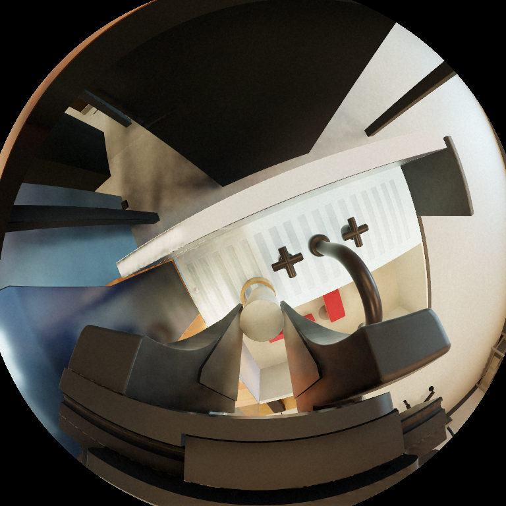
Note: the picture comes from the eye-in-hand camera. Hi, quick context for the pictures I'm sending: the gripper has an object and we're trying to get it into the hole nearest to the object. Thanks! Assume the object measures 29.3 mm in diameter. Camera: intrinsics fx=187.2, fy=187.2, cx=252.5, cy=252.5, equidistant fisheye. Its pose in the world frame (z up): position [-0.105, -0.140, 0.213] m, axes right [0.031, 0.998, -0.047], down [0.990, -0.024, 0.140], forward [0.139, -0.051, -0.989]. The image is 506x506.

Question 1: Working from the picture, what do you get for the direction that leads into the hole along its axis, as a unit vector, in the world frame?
[0.00, 0.00, -1.00]

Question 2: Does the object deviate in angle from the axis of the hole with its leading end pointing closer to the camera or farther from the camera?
Farther

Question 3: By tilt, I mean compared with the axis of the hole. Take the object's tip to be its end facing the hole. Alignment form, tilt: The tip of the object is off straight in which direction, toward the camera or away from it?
The tip is off straight by 13° away from the camera.

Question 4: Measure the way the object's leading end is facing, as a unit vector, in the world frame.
[0.22, 0.00, -0.98]

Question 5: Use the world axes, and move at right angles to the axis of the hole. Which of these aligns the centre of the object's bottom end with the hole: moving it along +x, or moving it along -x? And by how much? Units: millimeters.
-x, 1 mm

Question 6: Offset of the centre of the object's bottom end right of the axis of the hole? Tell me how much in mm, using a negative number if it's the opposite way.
5

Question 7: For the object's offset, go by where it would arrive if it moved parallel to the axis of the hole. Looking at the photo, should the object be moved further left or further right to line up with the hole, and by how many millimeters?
Further left, 5 mm
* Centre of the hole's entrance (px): [258, 297]
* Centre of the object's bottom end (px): [262, 299]
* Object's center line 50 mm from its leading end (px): [262, 308]
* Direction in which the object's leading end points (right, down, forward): [0.05, 0.08, 1.00]

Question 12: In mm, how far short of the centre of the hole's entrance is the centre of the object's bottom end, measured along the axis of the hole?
Can't tell exactly from this far: roughly 0 to 22 mm. A closer look would help.
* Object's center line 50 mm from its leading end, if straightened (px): [262, 320]
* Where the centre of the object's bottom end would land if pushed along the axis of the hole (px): [262, 297]
